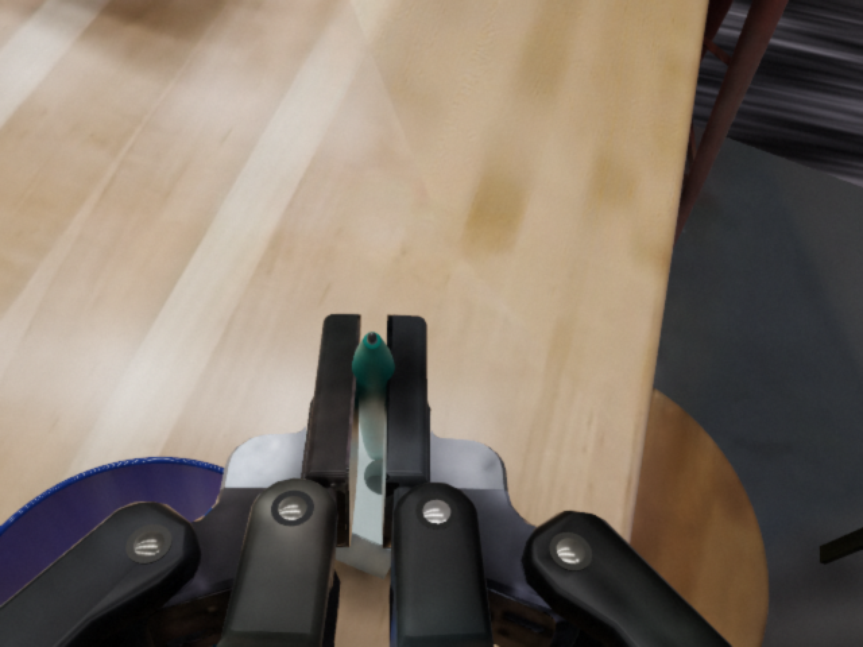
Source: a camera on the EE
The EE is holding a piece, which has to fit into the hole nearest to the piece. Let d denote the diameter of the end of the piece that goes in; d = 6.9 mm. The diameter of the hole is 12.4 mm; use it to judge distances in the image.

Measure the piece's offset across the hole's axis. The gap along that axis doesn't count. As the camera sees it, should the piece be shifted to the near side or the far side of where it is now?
the near side
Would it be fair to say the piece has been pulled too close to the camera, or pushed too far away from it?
pushed
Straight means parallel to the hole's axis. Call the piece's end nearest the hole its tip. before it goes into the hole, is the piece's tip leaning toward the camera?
no
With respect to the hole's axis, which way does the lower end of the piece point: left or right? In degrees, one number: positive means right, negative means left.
2
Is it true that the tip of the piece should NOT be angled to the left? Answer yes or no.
no
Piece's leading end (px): x=376, y=451
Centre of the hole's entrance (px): x=382, y=476
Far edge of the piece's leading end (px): x=379, y=442
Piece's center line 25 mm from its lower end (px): x=376, y=441
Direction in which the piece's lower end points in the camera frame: [-0.06, 0.28, 0.96]
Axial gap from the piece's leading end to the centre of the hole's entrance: 9 mm
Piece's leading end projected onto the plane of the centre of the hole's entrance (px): x=373, y=461
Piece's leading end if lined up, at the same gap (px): x=386, y=467
